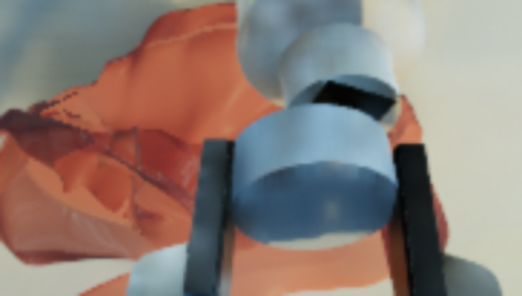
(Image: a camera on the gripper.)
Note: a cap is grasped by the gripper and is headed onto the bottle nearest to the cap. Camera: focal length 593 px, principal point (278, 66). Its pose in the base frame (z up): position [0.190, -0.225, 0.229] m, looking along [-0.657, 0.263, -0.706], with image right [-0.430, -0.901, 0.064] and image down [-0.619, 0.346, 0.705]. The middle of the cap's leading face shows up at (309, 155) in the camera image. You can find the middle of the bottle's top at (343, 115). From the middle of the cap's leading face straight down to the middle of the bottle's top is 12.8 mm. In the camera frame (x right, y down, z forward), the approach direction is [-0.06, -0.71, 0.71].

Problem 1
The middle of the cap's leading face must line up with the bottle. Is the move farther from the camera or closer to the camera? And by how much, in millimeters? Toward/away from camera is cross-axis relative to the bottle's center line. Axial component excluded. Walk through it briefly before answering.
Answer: Leading end at (309, 155), bottle at (343, 115)
Gap along the axis ≈ 12.8 mm
Pushed straight on, it lands at (304, 115)
Its miss has a component of 5.0 px closer to the camera
Scale that way ≈ 2.42 px/mm
Offset = 5.0 / 2.42 = 2.1 mm
Answer: Farther, 2.1 mm
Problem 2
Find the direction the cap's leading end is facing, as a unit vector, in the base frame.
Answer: [0.02, -0.02, -1.00]
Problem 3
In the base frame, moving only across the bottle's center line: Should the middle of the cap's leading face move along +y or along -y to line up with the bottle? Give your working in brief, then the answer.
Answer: Move right ≈ 10.2 mm, along [-0.29, -0.96, 0.00]
Move farther from the camera ≈ 2.1 mm, along [-0.96, 0.29, 0.00]
y: 10.2 × -0.96 + 2.1 × 0.29 = -9.2 mm
Answer: -y
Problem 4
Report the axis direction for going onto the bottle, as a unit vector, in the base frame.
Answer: [0.00, 0.00, -1.00]
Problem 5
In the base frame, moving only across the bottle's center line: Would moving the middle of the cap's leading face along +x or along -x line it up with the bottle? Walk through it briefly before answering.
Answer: Move right ≈ 10.2 mm, along [-0.29, -0.96, 0.00]
Move farther from the camera ≈ 2.1 mm, along [-0.96, 0.29, 0.00]
x: 10.2 × -0.29 + 2.1 × -0.96 = -5.0 mm
Answer: -x
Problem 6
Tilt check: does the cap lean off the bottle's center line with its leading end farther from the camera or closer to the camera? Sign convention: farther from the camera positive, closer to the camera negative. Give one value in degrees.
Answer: -1
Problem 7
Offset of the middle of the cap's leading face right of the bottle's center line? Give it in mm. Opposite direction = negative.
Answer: -10.2
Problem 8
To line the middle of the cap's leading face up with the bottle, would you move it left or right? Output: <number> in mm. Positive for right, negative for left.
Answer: 10.2
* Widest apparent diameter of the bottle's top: 117 px
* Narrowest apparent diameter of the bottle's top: 75 px
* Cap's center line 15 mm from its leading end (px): (315, 208)
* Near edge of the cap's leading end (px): (299, 105)
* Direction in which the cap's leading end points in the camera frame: [-0.06, -0.72, 0.69]
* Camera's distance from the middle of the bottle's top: 15.9 cm
